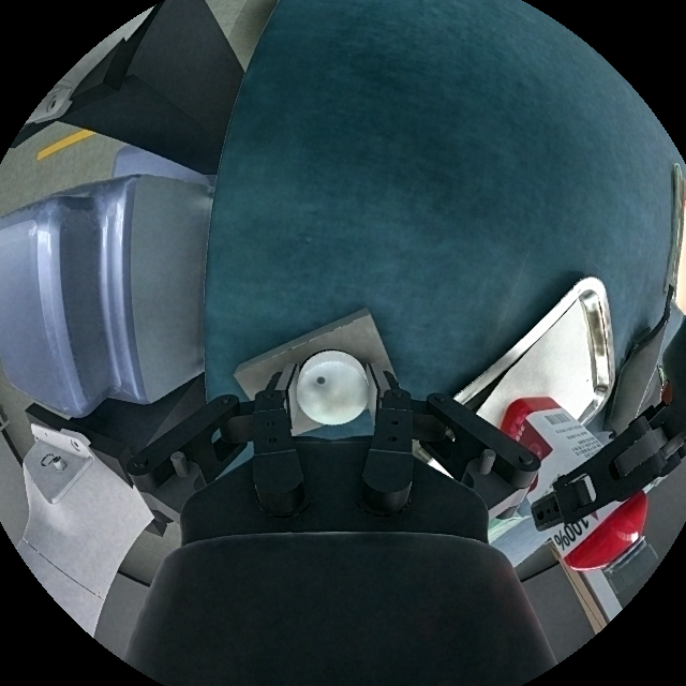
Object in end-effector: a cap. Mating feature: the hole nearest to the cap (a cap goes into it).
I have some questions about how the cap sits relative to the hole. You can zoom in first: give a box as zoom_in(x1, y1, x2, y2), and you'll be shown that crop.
zoom_in(250, 330, 390, 470)
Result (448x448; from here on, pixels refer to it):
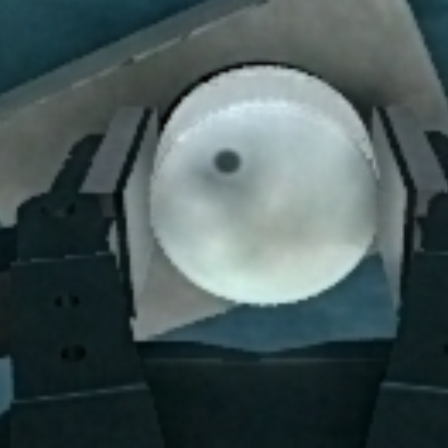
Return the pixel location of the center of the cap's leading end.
(264, 166)
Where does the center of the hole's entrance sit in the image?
(261, 161)
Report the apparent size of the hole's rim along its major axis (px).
215 px
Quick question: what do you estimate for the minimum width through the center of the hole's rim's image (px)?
187 px
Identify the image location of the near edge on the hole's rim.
(257, 61)
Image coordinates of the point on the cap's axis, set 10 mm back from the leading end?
(265, 190)
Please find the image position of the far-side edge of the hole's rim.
(265, 249)
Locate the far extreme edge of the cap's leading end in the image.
(268, 258)
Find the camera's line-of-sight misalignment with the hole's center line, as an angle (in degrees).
29.9 deg
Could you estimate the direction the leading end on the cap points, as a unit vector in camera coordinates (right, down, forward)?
[-0.05, -0.30, 0.95]
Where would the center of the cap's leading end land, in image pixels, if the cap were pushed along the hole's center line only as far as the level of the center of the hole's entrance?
(264, 159)
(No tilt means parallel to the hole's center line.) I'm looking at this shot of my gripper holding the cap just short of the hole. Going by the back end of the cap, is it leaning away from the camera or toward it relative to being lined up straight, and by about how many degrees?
Toward the camera, 4.6°
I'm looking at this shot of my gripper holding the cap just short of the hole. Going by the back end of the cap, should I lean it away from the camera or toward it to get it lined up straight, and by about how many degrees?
Away from the camera, 4.6°
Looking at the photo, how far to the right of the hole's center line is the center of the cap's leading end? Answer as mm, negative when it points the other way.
0.6
